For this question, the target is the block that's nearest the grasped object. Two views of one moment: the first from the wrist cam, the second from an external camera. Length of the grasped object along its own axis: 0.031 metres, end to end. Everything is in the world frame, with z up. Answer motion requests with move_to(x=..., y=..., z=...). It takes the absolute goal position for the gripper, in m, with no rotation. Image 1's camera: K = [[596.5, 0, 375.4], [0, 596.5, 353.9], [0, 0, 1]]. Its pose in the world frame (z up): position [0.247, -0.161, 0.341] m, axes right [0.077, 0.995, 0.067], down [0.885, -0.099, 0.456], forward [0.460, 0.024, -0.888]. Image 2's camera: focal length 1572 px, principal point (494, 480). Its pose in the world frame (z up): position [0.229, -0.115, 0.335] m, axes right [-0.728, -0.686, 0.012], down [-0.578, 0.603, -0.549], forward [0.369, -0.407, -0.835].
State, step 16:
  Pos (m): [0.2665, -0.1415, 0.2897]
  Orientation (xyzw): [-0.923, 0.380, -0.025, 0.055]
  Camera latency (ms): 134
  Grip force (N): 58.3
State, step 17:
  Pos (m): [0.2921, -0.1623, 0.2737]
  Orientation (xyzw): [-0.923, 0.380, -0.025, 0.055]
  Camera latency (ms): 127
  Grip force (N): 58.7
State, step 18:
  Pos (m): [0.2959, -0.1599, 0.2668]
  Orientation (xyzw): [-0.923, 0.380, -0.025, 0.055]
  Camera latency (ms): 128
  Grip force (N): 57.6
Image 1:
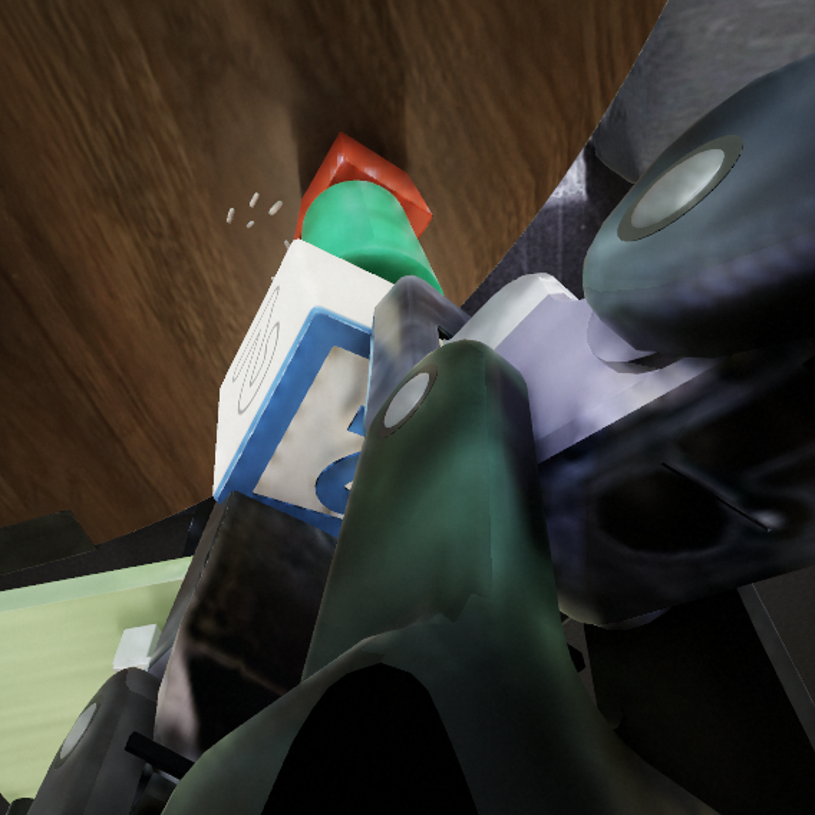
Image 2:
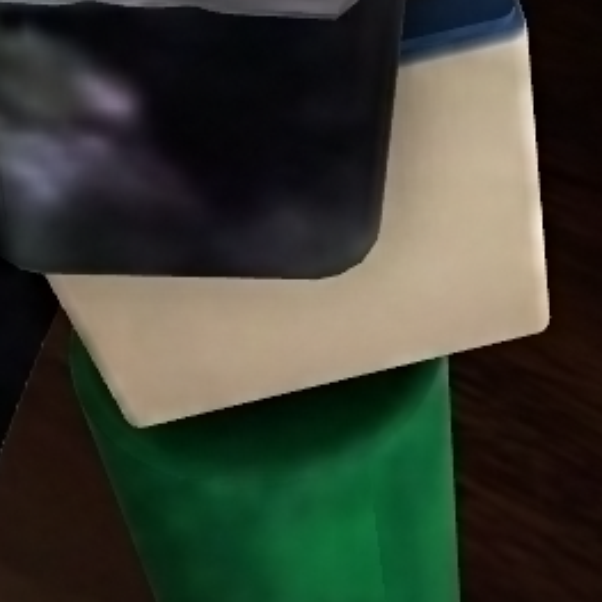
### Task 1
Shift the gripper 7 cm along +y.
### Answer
move_to(x=0.2959, y=-0.0899, z=0.2668)

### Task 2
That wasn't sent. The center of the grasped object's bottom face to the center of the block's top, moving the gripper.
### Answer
move_to(x=0.2945, y=-0.1530, z=0.2619)

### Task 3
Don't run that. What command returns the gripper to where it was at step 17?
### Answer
move_to(x=0.2921, y=-0.1623, z=0.2737)
